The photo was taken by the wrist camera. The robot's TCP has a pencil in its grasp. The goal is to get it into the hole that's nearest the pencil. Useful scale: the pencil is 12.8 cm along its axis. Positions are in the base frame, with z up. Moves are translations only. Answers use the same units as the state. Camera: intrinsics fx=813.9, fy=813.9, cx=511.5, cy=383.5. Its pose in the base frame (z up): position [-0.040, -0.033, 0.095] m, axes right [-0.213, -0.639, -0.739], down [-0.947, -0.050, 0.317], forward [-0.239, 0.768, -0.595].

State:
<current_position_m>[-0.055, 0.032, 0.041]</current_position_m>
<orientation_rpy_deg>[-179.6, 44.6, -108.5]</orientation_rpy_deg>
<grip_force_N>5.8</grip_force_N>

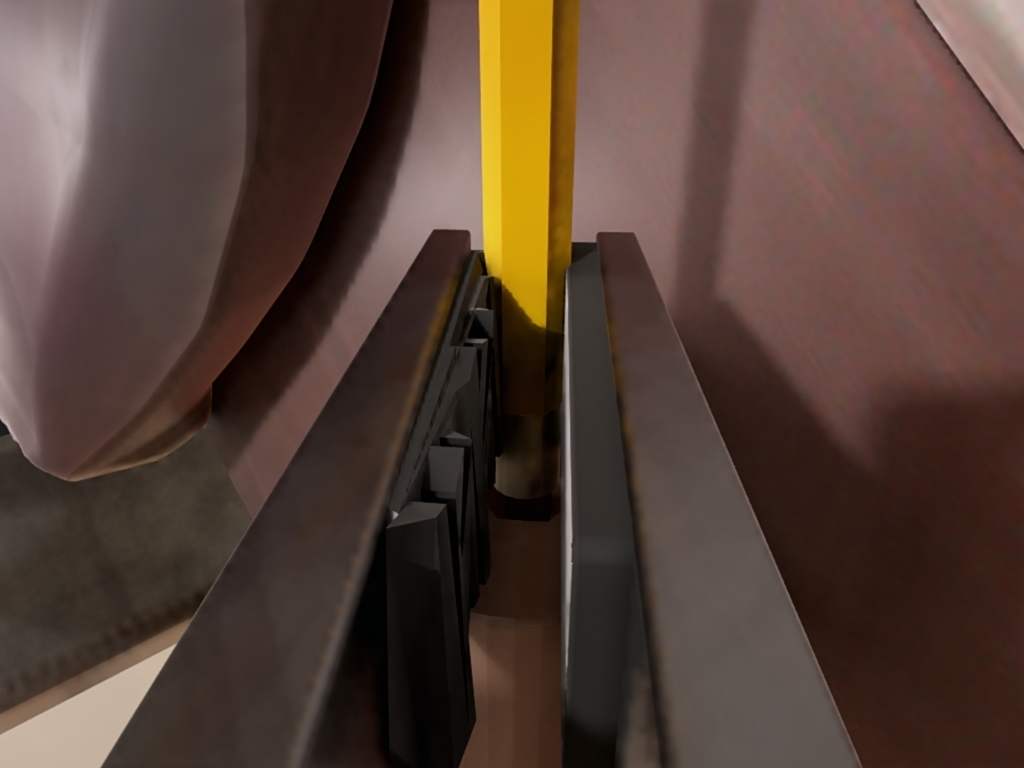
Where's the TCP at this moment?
[-0.055, 0.032, 0.041]
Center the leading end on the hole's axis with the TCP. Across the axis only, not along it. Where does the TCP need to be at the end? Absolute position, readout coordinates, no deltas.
[-0.055, 0.032, 0.041]
